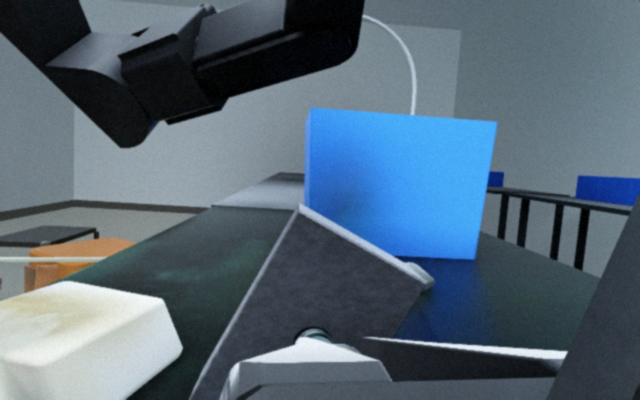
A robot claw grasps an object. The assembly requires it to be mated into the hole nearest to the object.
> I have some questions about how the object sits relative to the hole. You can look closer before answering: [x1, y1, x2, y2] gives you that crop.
[250, 290, 350, 390]
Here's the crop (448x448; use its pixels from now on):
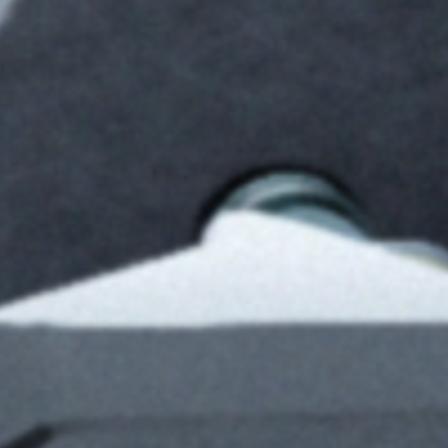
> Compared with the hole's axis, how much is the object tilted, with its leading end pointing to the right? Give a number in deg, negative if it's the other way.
-10
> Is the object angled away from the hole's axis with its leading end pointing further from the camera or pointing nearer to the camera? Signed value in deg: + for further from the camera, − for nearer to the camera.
9
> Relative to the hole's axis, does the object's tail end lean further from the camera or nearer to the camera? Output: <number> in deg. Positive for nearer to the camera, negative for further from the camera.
9
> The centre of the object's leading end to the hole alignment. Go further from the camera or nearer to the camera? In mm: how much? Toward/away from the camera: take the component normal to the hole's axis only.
further, 3 mm
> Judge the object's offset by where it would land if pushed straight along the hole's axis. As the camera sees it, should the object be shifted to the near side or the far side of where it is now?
the far side
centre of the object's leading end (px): [284, 265]
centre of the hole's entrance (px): [282, 257]
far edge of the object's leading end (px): [293, 356]
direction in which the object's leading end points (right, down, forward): [-0.22, 0.07, 0.97]
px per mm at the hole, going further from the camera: 11.4
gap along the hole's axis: 7 mm
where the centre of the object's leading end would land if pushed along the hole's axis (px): [281, 228]
